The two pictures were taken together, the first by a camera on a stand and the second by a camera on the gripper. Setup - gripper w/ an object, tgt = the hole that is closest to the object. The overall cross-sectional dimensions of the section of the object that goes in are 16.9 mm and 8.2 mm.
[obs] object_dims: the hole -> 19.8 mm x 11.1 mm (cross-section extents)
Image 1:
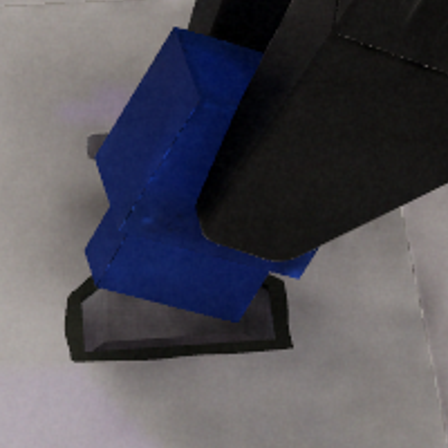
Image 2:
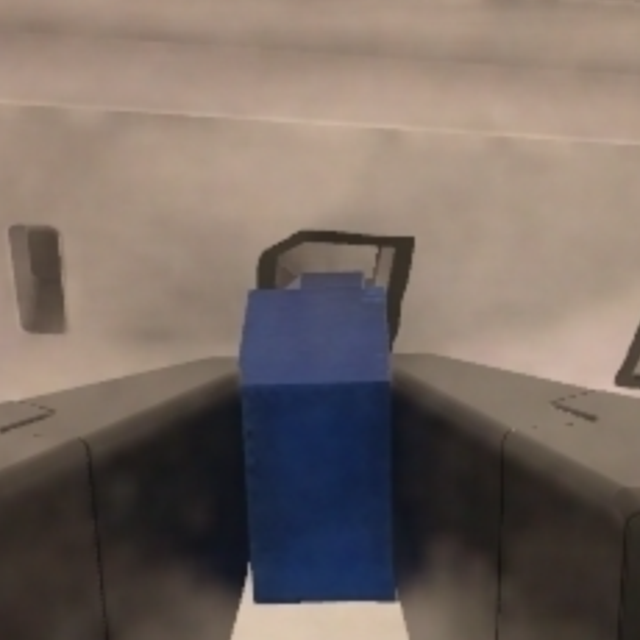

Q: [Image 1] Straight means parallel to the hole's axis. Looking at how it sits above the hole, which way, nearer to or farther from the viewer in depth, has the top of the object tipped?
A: Away from the viewer
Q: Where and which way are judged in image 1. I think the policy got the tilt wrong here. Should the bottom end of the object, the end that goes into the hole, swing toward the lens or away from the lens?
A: away
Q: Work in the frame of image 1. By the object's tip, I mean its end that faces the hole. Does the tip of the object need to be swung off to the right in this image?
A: Yes.
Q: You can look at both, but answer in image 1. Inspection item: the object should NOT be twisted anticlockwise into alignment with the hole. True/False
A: True
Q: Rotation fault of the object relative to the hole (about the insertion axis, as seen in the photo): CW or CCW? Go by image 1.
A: CCW
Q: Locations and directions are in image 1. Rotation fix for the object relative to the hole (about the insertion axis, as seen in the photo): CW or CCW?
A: CW
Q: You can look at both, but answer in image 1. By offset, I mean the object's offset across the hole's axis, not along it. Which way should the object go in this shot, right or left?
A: It should go right.
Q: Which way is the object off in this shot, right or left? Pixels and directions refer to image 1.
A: It's off to the left.
